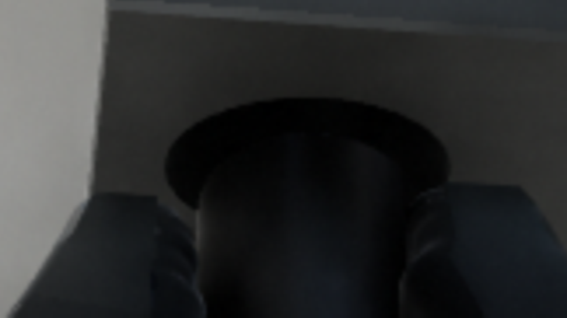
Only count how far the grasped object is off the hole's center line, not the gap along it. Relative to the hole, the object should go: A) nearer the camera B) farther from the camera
B
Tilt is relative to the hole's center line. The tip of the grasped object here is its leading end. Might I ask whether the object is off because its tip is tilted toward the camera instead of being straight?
No
